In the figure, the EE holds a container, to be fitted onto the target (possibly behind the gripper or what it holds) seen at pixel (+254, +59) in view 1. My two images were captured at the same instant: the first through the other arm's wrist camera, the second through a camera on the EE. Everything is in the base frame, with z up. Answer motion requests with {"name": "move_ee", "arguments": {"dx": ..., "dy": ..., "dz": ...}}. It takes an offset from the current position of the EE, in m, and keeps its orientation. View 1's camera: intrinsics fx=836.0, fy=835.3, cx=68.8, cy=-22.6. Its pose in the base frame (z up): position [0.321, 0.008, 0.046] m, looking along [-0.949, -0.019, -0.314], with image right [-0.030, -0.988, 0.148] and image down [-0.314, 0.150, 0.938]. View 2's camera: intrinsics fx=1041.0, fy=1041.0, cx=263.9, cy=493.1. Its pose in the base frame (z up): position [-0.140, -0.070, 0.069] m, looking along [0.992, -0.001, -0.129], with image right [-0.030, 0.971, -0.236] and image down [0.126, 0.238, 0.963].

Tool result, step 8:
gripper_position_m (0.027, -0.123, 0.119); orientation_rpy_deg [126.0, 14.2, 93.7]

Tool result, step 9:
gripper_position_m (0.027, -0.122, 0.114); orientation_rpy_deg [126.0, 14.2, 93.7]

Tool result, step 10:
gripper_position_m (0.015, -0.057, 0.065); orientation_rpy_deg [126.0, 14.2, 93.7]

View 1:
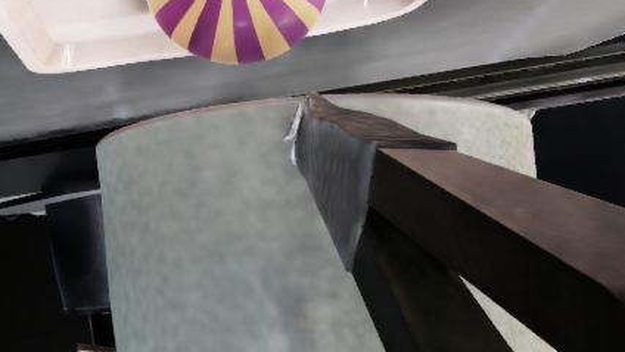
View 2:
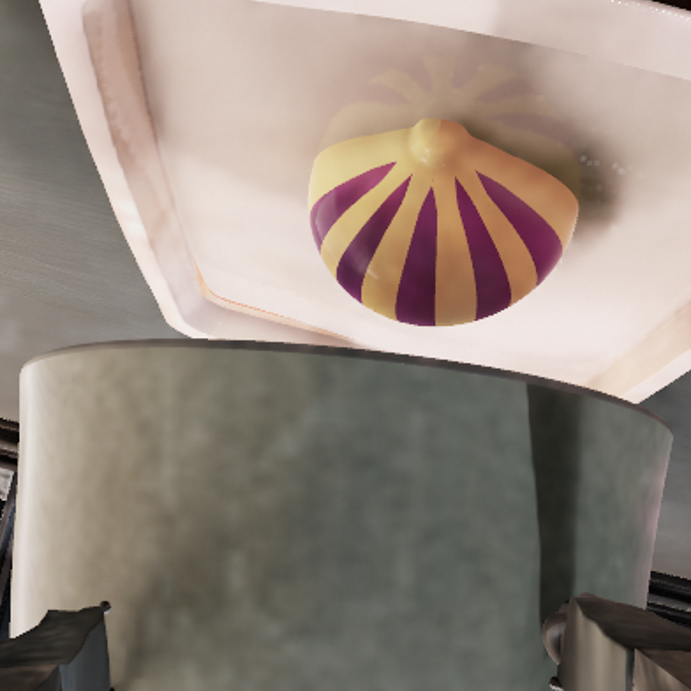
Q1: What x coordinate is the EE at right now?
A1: 0.015
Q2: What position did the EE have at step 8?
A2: (0.027, -0.123, 0.119)
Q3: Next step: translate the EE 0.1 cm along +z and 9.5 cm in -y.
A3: {"name": "move_ee", "arguments": {"dx": 0.000, "dy": -0.095, "dz": 0.001}}
